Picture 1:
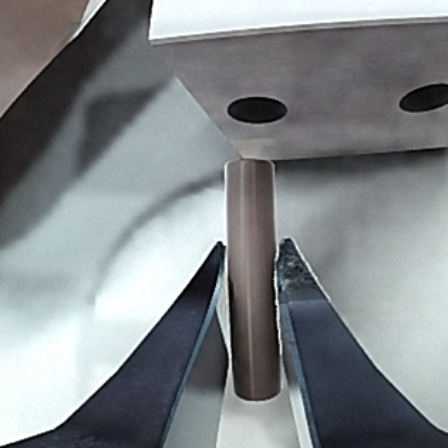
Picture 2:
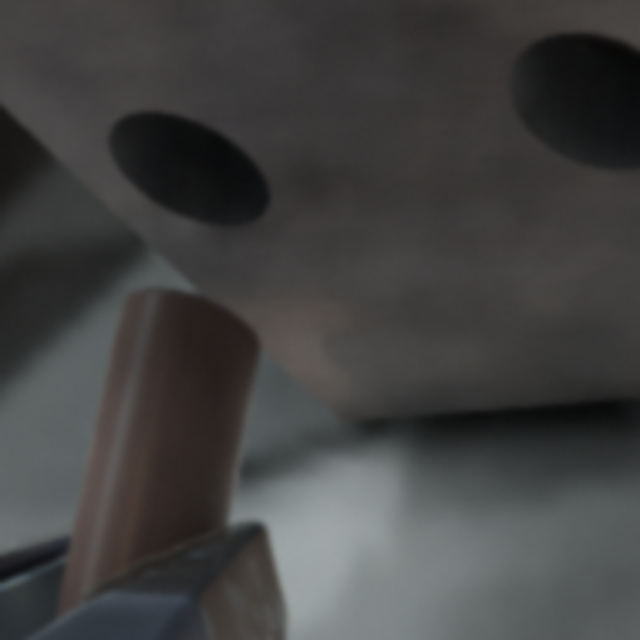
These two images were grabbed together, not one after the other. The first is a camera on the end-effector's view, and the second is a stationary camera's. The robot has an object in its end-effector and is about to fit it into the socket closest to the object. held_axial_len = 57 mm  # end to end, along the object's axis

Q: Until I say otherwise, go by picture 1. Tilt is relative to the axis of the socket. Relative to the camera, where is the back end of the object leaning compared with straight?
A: Away from the camera

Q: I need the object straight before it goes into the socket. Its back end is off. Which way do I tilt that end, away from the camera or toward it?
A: Toward the camera.

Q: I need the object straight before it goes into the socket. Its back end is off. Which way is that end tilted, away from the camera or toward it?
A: Away from the camera.

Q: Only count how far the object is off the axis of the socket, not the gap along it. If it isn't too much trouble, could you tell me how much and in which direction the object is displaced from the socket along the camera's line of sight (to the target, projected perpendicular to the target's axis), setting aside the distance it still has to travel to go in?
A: 10.6 mm away from the camera

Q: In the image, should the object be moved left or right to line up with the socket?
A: Right

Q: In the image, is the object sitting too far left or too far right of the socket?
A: Left
